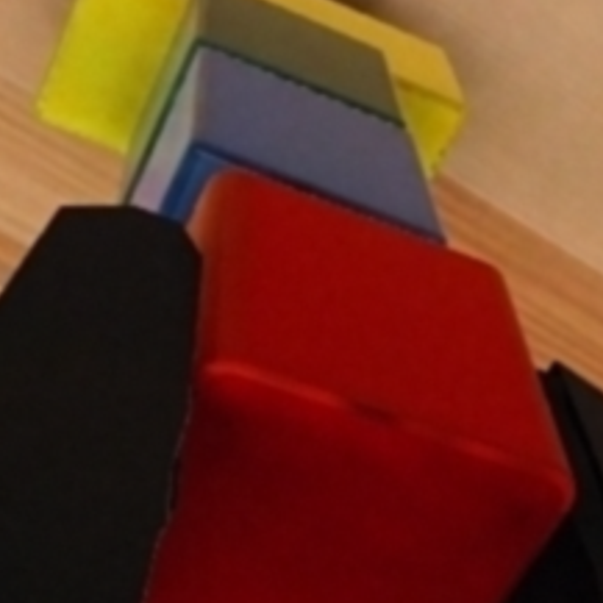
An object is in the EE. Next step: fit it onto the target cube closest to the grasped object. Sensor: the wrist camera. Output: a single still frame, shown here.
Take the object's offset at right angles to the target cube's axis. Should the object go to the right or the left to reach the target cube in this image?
The left
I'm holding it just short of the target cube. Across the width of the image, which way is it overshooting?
To the right.
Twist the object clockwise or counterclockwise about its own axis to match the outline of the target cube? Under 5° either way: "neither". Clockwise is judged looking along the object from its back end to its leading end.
neither
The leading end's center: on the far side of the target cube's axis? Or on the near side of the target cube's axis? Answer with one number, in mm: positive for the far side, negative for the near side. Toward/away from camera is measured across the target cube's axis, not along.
-3.7
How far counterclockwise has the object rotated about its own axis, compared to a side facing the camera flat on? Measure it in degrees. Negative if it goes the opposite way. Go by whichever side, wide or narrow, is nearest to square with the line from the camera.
-27
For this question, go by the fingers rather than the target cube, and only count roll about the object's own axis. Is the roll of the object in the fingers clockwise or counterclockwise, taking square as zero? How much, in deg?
counterclockwise, 1°
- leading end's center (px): (305, 340)
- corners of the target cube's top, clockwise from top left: (189, 138), (455, 243), (335, 453), (86, 368)
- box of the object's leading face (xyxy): [103, 155, 516, 497]
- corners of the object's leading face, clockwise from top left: (217, 155), (516, 269), (380, 497), (103, 407)
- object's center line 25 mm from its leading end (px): (317, 522)
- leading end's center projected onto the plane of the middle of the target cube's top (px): (300, 274)
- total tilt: 1°
